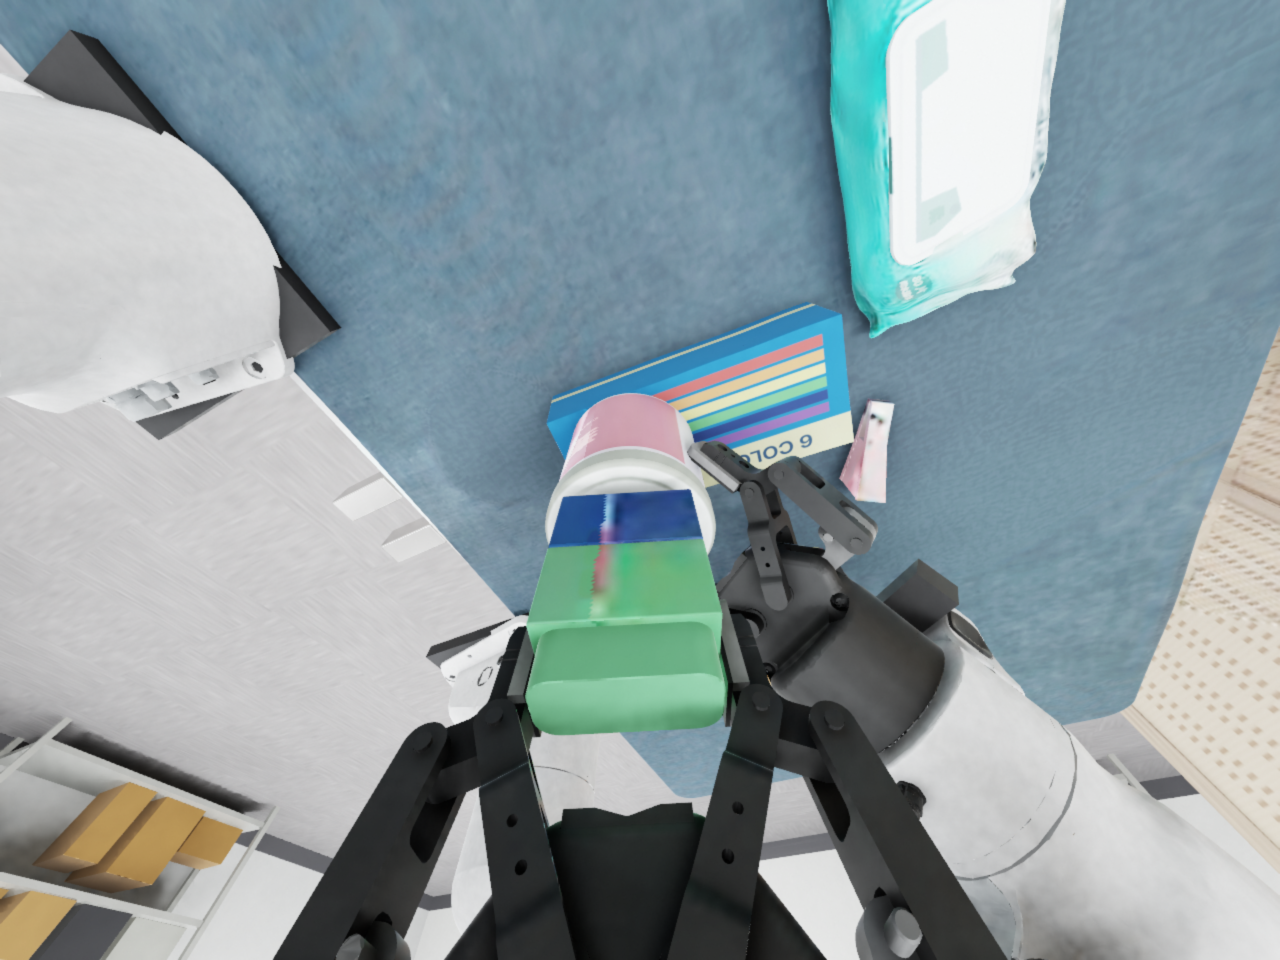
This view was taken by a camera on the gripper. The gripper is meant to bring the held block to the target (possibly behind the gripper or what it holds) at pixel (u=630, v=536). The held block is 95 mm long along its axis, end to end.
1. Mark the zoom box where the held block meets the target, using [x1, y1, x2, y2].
[290, 330, 850, 890]
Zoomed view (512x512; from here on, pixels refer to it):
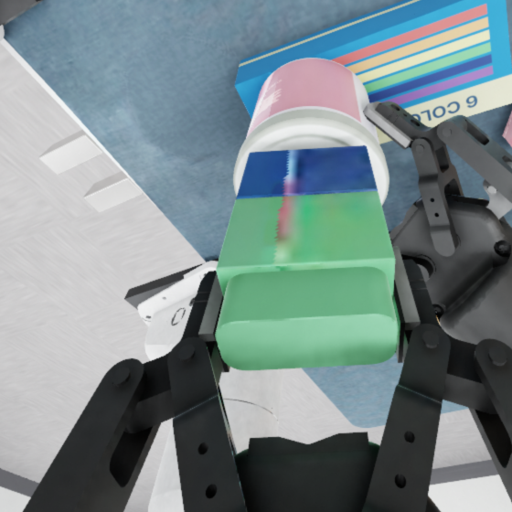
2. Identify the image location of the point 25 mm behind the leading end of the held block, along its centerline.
[311, 226]
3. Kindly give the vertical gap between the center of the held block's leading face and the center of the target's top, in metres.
0.0155
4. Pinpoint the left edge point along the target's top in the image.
[233, 187]
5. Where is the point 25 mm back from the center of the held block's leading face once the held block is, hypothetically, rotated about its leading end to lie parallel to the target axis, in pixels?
[310, 228]
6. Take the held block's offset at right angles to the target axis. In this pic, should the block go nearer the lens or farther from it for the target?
Farther
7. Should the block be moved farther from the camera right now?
Yes
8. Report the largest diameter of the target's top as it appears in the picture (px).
154
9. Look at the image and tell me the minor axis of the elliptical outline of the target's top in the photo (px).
120
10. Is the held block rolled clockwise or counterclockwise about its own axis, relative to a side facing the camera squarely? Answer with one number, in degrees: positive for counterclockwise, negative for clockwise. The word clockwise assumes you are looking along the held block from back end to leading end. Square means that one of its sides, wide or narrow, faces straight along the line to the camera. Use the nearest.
4
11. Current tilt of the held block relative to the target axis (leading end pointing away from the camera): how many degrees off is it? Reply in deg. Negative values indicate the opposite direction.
3
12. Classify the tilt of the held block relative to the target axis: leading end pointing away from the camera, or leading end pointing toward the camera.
Away
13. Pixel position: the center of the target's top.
[311, 189]
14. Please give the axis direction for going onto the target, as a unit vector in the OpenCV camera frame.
[0.00, -0.54, 0.84]
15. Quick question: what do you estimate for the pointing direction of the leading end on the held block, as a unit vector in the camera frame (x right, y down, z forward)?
[-0.02, -0.49, 0.87]
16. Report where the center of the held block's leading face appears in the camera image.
[311, 194]
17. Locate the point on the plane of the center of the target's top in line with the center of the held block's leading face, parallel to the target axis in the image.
[312, 177]
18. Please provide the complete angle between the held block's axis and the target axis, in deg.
4
